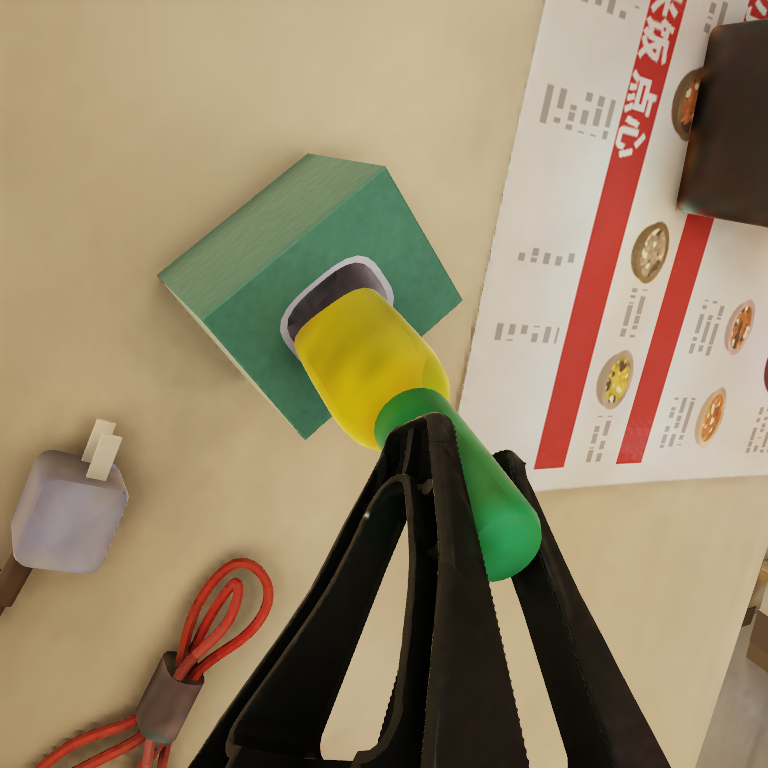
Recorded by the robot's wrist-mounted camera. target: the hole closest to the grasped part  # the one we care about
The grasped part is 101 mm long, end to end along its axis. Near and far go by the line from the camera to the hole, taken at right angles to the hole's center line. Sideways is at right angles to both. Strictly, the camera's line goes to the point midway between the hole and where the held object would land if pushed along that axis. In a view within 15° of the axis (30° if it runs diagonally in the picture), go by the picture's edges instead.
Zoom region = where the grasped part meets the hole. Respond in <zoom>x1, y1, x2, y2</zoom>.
<zoom>200, 210, 470, 480</zoom>
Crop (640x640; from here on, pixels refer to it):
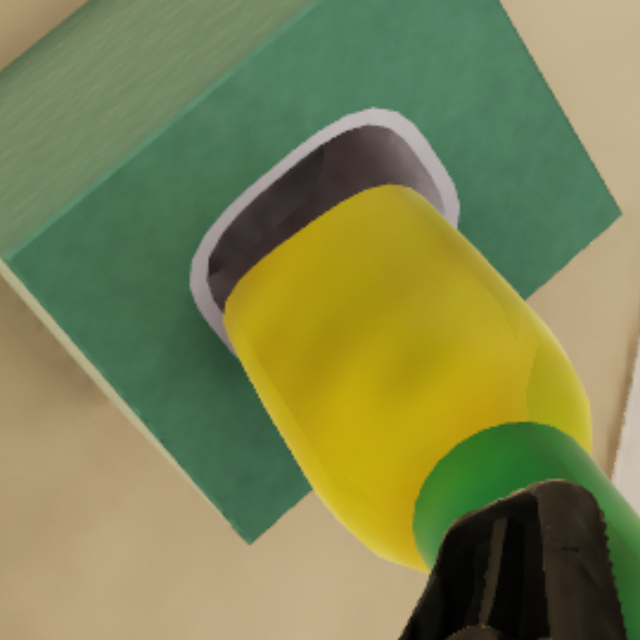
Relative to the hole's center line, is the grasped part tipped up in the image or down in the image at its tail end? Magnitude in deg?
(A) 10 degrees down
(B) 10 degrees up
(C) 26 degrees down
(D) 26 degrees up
A
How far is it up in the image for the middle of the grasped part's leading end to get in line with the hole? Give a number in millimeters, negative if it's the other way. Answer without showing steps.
3.6
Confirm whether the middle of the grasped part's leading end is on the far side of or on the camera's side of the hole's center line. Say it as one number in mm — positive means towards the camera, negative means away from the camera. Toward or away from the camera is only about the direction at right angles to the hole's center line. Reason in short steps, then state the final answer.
Leading end at (339, 285), hole at (329, 244)
Gap along the axis ≈ 8.3 mm
Pushed straight in, it lands at (311, 267)
Its miss has a component of 3.1 px towards the camera
Scale that way ≈ 7.1 px/mm
Offset = 3.1 / 7.1 = 0.4 mm
=> 0.4
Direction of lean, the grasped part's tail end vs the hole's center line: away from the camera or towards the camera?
Towards
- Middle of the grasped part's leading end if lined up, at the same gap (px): (357, 261)
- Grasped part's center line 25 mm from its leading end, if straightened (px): (435, 346)
